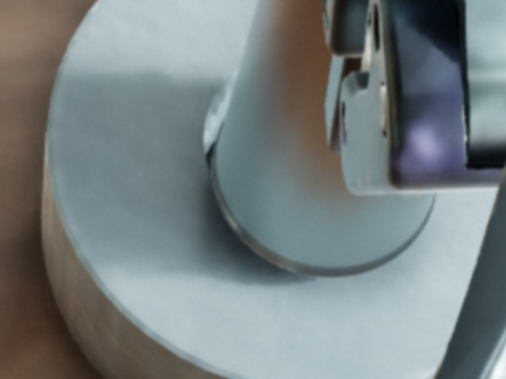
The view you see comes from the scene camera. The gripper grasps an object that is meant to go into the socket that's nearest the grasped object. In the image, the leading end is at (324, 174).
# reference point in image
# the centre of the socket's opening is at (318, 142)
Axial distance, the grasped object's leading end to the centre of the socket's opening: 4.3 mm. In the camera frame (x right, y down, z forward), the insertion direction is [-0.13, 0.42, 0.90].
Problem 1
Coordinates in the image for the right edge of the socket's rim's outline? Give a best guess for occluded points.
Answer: (430, 166)

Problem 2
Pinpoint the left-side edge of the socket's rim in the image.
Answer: (206, 119)

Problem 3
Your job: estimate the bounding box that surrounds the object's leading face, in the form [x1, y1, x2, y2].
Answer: [210, 72, 436, 278]

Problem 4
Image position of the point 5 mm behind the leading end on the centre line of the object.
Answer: (329, 159)

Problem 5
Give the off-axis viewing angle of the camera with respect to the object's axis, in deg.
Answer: 27°

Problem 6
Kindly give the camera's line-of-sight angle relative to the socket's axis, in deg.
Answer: 26°

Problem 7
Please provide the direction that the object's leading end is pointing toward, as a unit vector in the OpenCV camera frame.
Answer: [-0.19, 0.42, 0.89]

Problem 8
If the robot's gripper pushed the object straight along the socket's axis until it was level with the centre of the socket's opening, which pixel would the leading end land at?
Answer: (321, 187)

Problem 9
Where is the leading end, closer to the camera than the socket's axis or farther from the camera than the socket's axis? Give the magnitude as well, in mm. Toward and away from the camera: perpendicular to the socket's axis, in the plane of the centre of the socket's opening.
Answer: Closer, 7 mm

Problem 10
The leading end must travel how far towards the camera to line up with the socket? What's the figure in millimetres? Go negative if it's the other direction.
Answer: -7

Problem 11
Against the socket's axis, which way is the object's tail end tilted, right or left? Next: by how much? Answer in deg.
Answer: Right, 3°
